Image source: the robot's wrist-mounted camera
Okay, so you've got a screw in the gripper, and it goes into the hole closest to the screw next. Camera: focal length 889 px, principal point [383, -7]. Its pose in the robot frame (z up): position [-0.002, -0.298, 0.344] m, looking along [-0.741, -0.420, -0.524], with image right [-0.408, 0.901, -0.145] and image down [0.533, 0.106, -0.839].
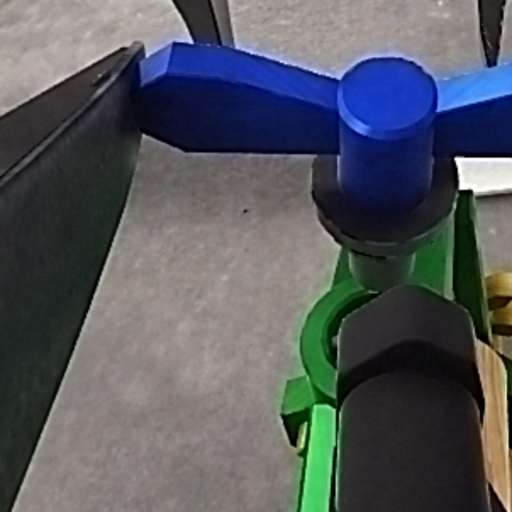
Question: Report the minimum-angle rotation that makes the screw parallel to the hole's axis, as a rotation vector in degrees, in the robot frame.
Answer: [14, -9, 0]
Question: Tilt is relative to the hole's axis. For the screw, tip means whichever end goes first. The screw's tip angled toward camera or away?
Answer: away
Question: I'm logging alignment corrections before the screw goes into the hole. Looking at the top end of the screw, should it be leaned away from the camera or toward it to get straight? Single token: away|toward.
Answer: away
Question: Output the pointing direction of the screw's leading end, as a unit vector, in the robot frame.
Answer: [-0.16, -0.25, -0.96]
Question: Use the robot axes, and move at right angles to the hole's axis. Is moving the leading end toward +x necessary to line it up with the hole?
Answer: yes
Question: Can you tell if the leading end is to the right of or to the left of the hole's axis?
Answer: right
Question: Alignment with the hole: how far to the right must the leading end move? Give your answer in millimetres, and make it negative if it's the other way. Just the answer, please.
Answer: -3.8
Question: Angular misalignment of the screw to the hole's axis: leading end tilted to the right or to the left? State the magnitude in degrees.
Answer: 6 degrees left
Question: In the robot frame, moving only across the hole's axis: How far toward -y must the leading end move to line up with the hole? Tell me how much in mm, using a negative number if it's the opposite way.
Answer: 2.0
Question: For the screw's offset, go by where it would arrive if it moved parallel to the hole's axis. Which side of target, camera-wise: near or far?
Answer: Far.
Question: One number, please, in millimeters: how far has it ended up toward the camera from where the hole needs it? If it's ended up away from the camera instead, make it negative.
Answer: -2.0 mm
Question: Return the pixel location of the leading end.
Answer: [381, 265]
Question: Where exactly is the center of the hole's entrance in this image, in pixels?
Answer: [375, 331]
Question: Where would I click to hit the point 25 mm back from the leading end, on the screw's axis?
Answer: [384, 193]
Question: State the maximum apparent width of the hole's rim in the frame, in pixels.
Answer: 106
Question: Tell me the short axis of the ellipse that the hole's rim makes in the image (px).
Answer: 87
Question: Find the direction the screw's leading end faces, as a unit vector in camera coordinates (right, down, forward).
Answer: [-0.02, 0.69, 0.72]
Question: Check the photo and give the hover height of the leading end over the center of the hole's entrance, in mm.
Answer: 15.2
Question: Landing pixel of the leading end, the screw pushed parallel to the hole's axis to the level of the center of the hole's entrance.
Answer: [392, 318]
